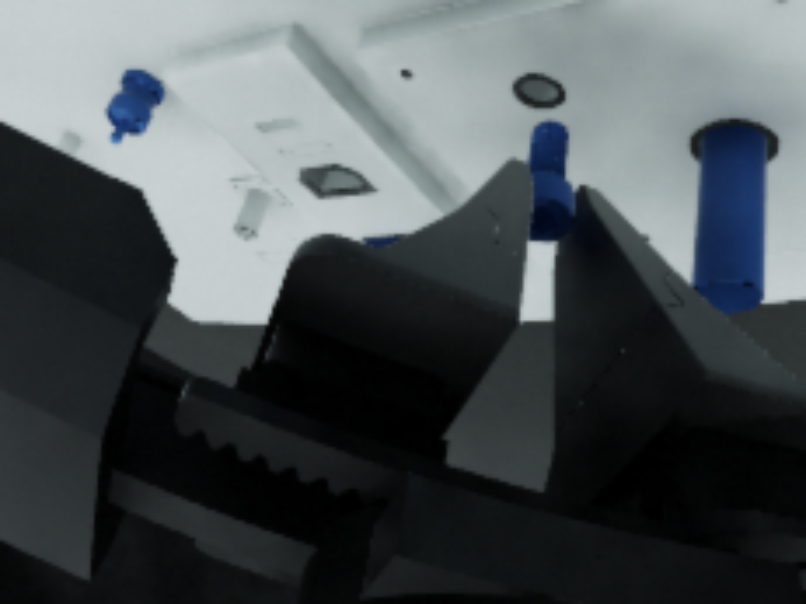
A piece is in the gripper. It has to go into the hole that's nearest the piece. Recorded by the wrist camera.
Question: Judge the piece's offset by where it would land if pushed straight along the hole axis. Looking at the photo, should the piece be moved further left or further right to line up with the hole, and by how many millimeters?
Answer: Further left, 4.5 mm

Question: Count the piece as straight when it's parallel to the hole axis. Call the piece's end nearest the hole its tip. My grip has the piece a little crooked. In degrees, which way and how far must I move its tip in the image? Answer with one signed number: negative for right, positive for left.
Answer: -3.1°

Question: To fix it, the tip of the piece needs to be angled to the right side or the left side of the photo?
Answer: It needs to be angled to the right side.

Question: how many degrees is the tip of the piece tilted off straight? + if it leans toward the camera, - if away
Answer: -17.2°

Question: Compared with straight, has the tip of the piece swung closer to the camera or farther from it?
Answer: farther

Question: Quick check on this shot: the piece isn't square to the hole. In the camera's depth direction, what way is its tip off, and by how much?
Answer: Away from the camera, 17.2°
